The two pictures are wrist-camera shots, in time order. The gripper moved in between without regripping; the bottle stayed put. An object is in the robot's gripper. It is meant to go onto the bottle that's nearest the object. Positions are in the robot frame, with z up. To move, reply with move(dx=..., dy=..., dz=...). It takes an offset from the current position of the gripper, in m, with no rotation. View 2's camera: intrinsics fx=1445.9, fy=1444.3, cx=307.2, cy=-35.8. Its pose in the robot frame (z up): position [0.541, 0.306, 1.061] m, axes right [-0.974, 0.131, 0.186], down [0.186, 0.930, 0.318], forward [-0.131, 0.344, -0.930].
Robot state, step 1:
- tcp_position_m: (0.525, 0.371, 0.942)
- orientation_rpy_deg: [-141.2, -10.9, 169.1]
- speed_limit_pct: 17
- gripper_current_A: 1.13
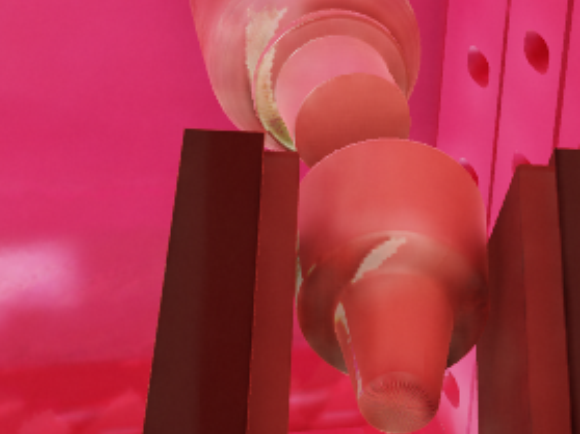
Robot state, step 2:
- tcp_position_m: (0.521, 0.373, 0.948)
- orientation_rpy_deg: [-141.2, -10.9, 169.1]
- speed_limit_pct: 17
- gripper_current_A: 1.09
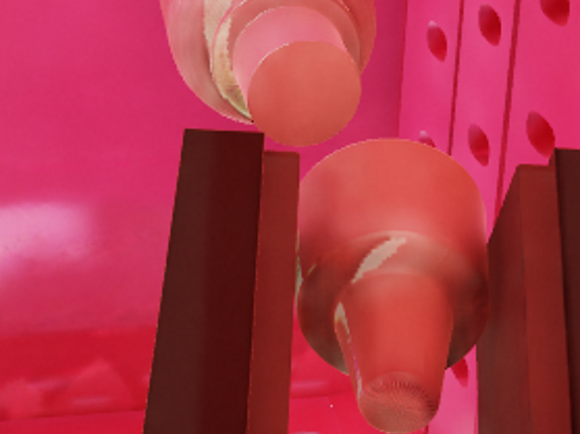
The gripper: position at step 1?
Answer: (0.525, 0.371, 0.942)

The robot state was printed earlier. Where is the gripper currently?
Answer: (0.521, 0.373, 0.948)
